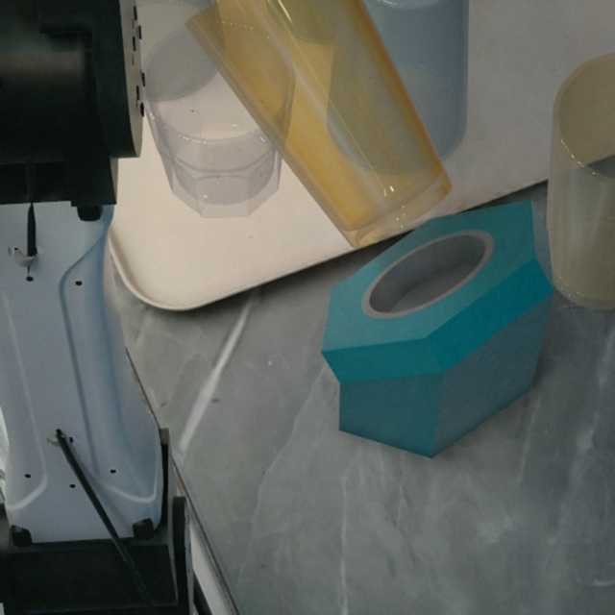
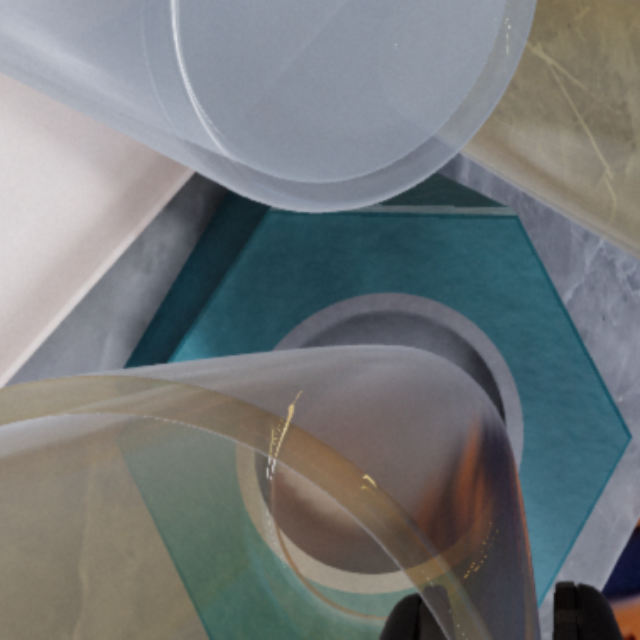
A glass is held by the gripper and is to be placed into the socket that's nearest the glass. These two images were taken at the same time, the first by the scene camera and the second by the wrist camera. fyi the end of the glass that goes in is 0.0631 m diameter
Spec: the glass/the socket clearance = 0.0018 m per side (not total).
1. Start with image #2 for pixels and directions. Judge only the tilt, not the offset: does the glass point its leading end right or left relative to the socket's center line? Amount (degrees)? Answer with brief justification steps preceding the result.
Leading end at (388, 482)
50 mm back along its center line: (330, 558)
If it were straight, that would be at (379, 600)
The difference has a component of 52.7 px left
At about 5.75 px/mm, that's 52.7 / 5.75 = 9.2 mm
Its tail end leans asin(9.2 / 50) = 11° that way, so its leading end points right
So: right, 11 degrees

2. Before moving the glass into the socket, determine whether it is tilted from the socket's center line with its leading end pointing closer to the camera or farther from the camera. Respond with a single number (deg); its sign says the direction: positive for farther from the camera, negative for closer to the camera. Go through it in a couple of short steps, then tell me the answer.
Leading end at (388, 482)
50 mm back along its center line: (330, 558)
If it were straight, that would be at (379, 600)
The difference has a component of 37.6 px closer to the camera
At about 6.18 px/mm, that's 37.6 / 6.18 = 6.1 mm
Its tail end leans asin(6.1 / 50) = 7° that way, so its leading end points farther from the camera
So: 7

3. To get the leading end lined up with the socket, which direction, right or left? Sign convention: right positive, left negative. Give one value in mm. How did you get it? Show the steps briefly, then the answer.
Leading end at (388, 482), socket at (382, 439)
Gap along the axis ≈ 32.8 mm
Pushed straight in, it lands at (392, 431)
Its miss has a component of 9.4 px right
Scale that way ≈ 3.76 px/mm
Offset = 9.4 / 3.76 = 2.5 mm
So: -2.5

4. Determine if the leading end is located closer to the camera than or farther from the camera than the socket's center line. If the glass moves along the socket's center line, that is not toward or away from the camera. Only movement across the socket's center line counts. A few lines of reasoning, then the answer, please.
Image #2: leading end at (388, 482), socket at (382, 439)
Image #1: leading end at (403, 218), socket at (426, 273)
Let g be the gap along the axis, d the offset away from image #2's camera, and s the offset to the right in image #2
s ≈ 2.5 mm
In image #2 it looks 8.6 mm out along the axis: 0.33 g + 0.94 d - 0.01 s = 8.6
In image #1 it looks 30.2 mm out along the axis: 0.92 g - 0.27 d - 0.28 s = 30.2
Solving: g = 32.9 mm, d = -2.4 mm
So: closer
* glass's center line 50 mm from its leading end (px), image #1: (351, 133)
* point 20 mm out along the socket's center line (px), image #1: (409, 241)
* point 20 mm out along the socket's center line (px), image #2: (379, 469)
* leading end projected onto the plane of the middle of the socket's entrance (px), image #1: (432, 270)
